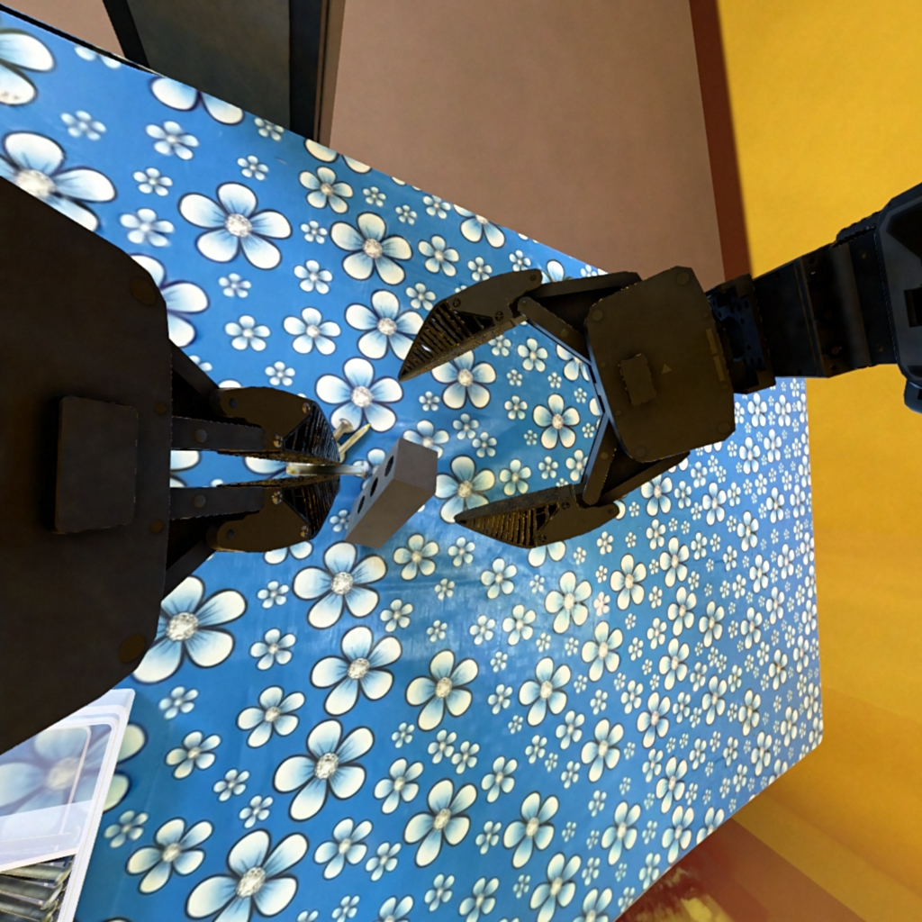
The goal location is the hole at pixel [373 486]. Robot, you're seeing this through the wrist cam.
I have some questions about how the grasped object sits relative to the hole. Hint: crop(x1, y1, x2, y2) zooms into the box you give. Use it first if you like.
crop(300, 420, 410, 530)
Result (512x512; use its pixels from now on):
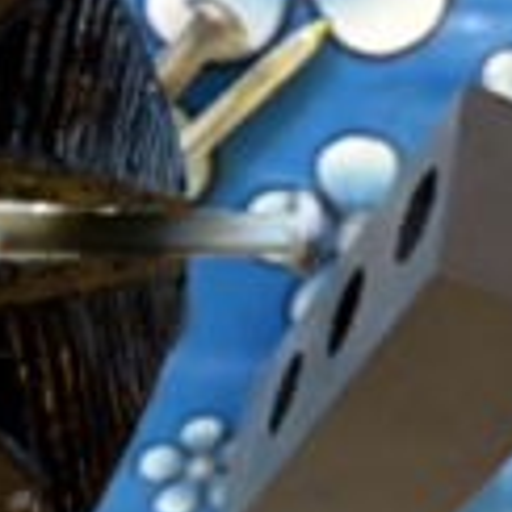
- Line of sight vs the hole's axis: 78°
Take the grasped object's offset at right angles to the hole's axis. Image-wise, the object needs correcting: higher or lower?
Lower
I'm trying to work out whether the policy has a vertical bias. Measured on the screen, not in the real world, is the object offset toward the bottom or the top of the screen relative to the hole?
Top
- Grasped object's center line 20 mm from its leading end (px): [161, 233]
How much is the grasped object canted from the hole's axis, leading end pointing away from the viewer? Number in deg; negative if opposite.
6
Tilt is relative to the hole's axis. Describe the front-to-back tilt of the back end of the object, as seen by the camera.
Leaning toward the camera
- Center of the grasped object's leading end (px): [319, 233]
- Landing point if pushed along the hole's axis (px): [364, 247]
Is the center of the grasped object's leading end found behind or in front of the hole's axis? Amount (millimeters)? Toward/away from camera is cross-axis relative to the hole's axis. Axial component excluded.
Can't tell exactly from this view: somewhere between 1.0 mm in front and 11.0 mm behind. A closer look or another angle would help.
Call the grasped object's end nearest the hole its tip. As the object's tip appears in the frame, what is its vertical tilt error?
Tip tilted up
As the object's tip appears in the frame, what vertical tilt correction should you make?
Tip tilted down
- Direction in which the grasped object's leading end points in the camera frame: [0.85, 0.01, 0.52]
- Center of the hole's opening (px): [345, 311]
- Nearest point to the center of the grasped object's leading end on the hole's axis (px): [299, 297]
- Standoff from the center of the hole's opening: 6.3 mm
